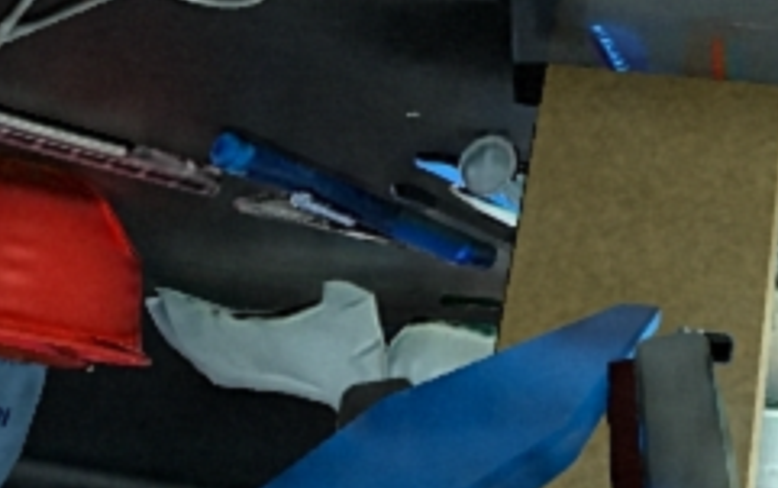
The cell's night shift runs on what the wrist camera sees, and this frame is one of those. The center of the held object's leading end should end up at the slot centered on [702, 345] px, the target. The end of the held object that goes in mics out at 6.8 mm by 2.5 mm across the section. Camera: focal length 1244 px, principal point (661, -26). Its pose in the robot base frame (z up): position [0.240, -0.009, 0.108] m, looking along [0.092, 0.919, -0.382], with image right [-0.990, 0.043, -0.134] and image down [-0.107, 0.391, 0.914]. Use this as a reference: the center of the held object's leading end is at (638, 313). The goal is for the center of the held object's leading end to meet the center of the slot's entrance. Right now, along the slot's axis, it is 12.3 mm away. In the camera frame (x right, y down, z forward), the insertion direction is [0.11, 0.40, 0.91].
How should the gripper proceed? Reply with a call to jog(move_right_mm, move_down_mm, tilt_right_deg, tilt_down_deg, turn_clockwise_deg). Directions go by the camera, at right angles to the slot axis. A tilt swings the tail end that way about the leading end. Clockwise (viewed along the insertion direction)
jog(7.8, 2.9, -1, -12, 4)

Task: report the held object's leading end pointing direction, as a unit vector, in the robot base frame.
[-0.01, 0.98, -0.21]

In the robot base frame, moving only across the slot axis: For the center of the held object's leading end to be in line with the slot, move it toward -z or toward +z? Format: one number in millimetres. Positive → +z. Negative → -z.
+1.8

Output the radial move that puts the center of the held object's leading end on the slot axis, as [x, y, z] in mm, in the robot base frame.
[-8.1, -0.5, 1.8]

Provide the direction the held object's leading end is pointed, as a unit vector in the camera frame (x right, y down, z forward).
[0.08, 0.20, 0.98]

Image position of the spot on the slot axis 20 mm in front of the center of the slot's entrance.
(690, 326)

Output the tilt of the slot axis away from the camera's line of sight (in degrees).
8 degrees

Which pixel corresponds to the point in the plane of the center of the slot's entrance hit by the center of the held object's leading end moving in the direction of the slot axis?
(648, 326)

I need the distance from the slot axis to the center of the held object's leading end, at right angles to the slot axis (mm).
8.3 mm
